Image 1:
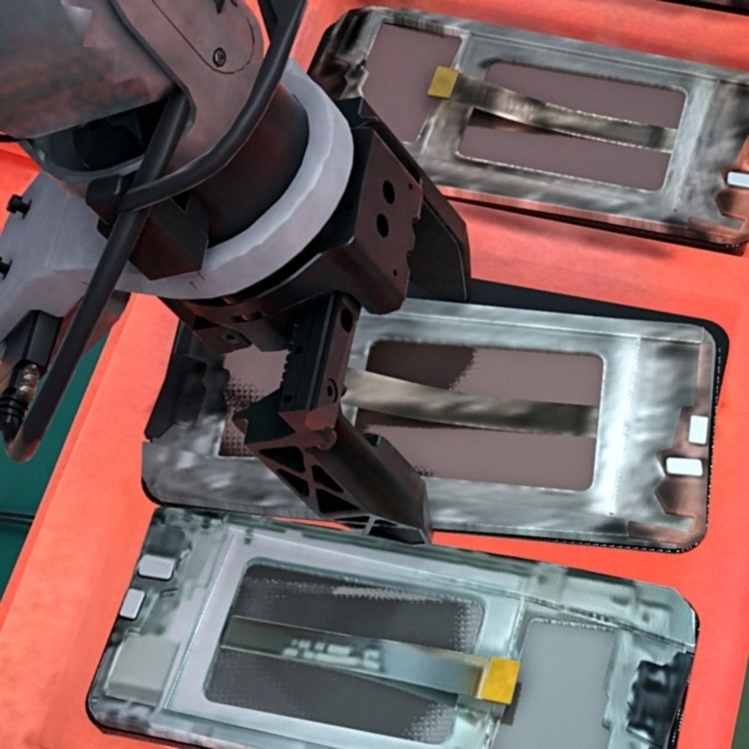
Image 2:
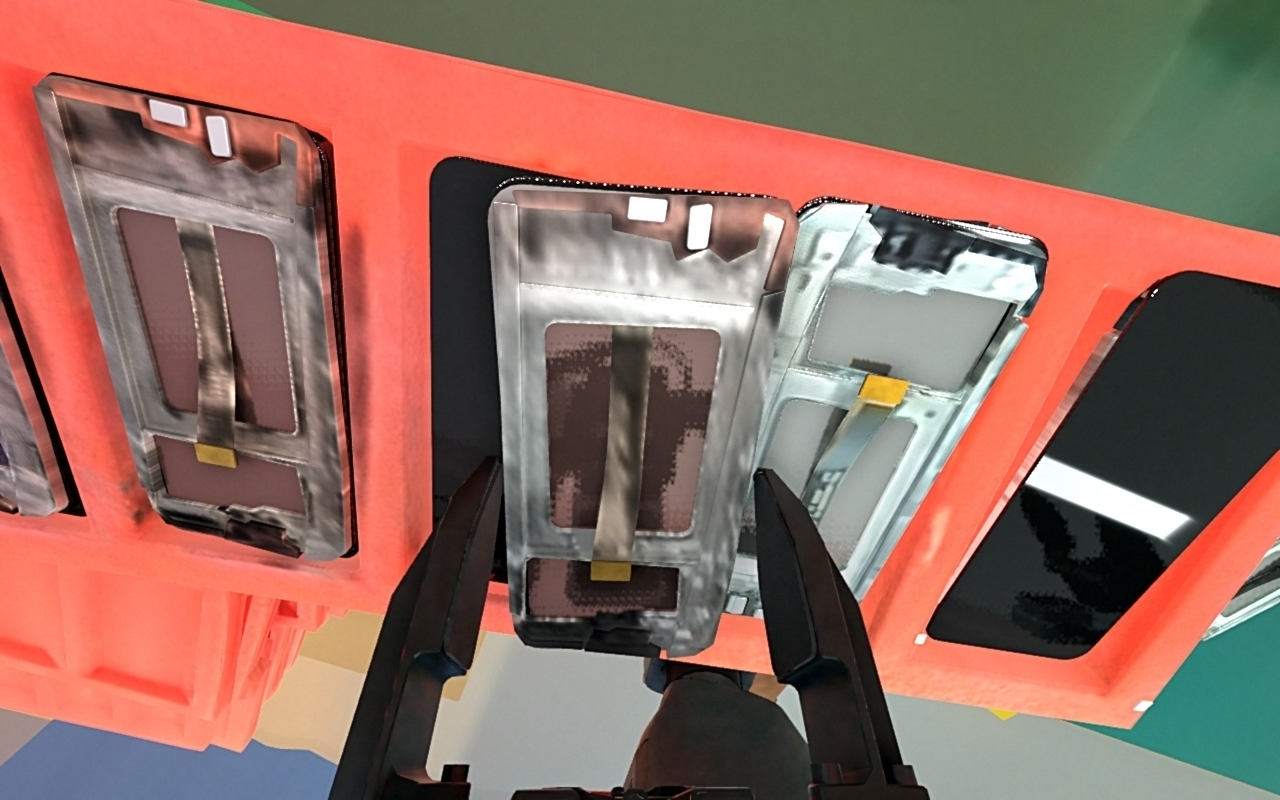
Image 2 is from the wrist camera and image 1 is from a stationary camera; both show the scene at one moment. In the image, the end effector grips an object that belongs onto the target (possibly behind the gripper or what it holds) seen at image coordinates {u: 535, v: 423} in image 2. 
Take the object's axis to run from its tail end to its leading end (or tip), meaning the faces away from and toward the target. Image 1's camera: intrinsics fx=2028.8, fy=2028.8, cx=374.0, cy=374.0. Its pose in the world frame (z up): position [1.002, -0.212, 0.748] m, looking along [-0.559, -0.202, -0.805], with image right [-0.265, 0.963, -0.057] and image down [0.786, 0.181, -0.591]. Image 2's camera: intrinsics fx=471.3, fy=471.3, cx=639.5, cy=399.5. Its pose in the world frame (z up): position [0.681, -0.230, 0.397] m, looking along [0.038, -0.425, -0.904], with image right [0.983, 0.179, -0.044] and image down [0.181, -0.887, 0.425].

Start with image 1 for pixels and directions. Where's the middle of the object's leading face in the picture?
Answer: (432, 416)
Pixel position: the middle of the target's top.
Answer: (453, 370)
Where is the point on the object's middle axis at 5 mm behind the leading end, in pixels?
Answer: (431, 407)
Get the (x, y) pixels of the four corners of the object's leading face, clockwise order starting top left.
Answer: (188, 287), (723, 331), (704, 561), (134, 504)
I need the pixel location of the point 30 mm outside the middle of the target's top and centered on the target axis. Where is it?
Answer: (450, 309)
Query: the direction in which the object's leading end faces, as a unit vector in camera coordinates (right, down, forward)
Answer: [0.09, 0.53, 0.84]
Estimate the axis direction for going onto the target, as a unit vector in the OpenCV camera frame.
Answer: [0.06, 0.59, 0.80]
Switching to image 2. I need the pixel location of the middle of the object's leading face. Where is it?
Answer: (627, 471)
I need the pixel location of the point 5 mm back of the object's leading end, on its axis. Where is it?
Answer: (627, 481)
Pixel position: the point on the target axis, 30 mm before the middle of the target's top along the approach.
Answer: (510, 471)
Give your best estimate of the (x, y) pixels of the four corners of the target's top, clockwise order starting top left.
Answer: (426, 147), (690, 200), (606, 601), (431, 572)
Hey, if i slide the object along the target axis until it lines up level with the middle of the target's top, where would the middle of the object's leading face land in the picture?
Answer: (632, 433)
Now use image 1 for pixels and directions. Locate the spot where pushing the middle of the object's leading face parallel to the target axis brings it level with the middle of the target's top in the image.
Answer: (435, 462)
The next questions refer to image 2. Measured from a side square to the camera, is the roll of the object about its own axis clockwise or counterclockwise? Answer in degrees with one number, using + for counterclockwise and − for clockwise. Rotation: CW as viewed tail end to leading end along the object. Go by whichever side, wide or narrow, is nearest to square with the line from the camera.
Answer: -4
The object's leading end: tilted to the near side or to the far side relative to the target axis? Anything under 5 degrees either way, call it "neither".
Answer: neither
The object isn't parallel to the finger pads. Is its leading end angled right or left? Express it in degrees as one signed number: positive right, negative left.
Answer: 0
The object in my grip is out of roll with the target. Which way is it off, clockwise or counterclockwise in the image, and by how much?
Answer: Counterclockwise, by 6°.
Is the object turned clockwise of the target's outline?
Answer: No.
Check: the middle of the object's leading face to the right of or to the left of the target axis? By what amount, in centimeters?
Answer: Right, 3.30 cm
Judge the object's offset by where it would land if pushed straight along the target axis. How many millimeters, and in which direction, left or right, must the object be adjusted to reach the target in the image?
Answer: 33.0 mm, left
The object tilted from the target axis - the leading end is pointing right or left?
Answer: Left
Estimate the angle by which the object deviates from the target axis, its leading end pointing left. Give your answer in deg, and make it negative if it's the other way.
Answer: 5
